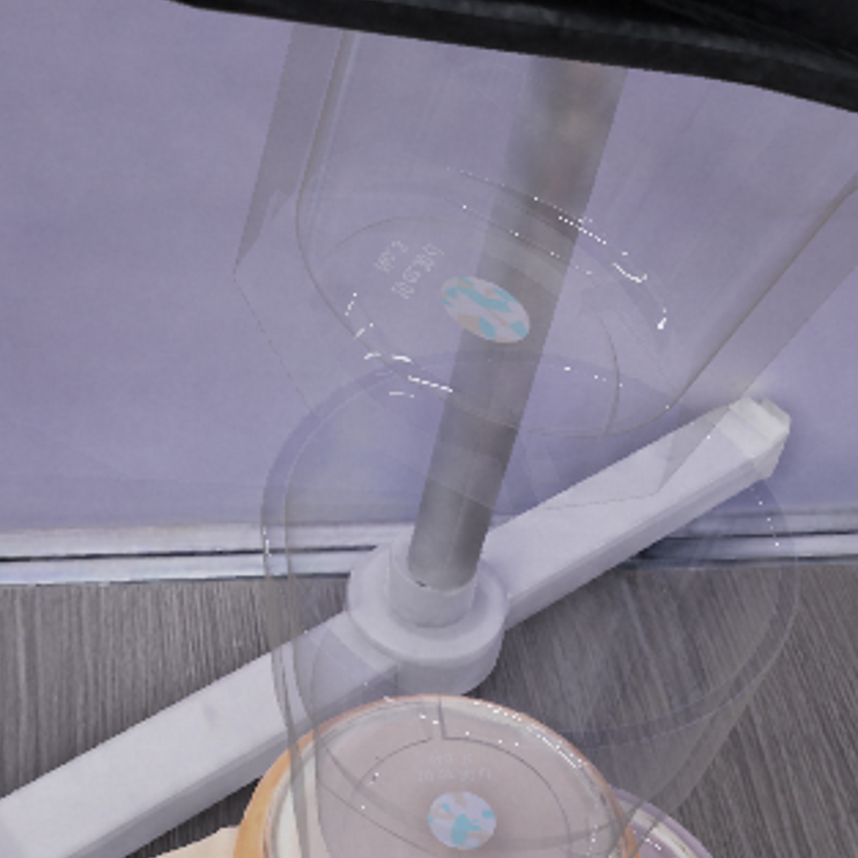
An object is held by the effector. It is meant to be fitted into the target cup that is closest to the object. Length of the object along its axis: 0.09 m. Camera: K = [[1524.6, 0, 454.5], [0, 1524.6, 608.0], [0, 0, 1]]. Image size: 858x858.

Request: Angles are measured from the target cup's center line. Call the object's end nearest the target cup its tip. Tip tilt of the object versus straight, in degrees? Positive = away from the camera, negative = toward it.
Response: -5.4°
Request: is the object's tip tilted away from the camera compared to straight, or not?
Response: no
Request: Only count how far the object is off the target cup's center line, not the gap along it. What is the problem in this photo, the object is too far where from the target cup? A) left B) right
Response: A
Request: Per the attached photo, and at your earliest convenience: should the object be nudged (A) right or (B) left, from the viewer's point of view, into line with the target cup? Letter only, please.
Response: A
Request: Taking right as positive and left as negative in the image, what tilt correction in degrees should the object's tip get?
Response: 14.4°
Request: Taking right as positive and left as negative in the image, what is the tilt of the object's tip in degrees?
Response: -14.4°
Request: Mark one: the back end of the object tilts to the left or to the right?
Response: right
